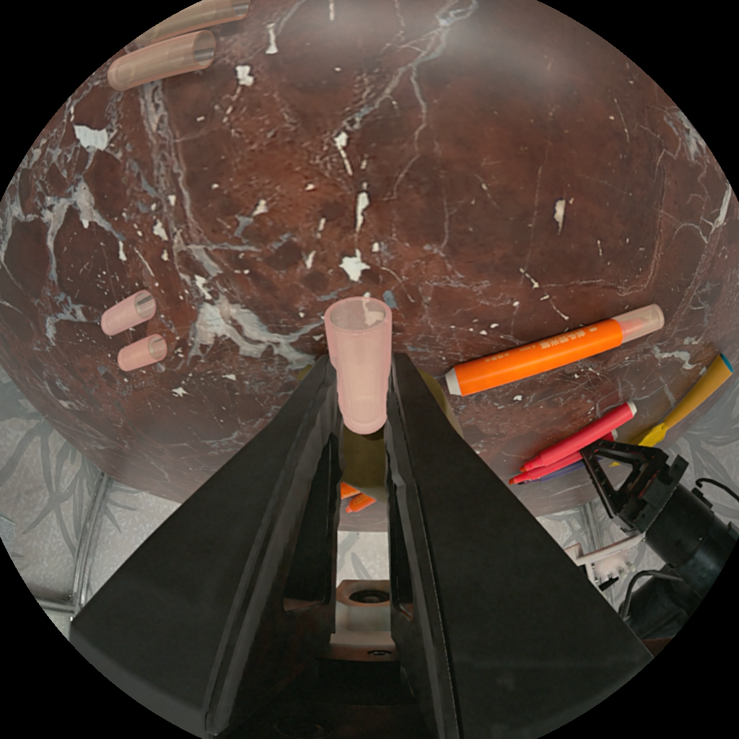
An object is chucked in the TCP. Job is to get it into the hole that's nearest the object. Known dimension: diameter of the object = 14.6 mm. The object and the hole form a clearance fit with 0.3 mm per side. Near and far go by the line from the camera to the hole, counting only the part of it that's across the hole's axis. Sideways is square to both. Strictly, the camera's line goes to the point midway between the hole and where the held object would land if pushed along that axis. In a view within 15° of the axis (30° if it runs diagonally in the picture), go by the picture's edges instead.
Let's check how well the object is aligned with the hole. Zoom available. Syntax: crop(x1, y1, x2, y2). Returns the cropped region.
crop(160, 200, 420, 460)
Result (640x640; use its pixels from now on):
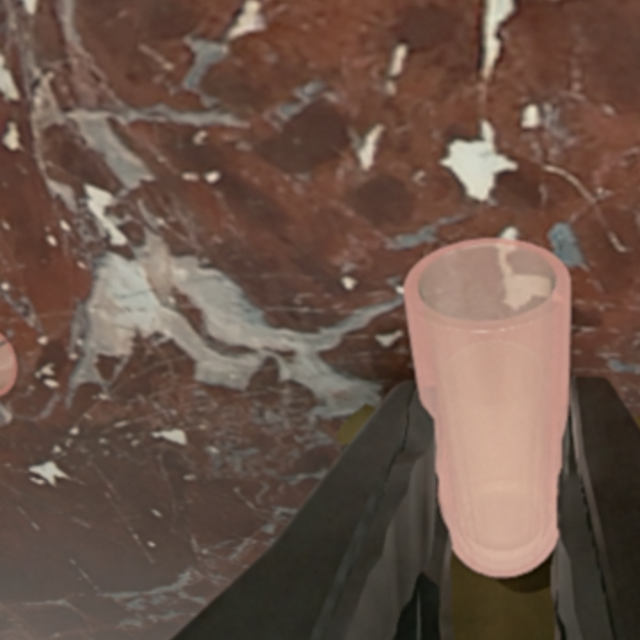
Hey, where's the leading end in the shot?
[503, 527]
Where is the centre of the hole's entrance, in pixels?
[536, 541]
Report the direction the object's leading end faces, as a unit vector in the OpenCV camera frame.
[0.03, 0.70, 0.71]
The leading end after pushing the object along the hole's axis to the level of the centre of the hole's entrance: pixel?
[538, 563]
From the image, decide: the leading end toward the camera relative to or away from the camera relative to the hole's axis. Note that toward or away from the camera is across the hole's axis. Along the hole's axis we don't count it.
Toward
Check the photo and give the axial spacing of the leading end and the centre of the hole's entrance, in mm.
9.5 mm
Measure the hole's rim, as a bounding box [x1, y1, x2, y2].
[487, 494, 587, 593]
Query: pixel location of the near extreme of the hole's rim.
[567, 574]
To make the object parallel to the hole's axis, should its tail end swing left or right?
Left
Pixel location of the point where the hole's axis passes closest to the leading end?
[501, 505]
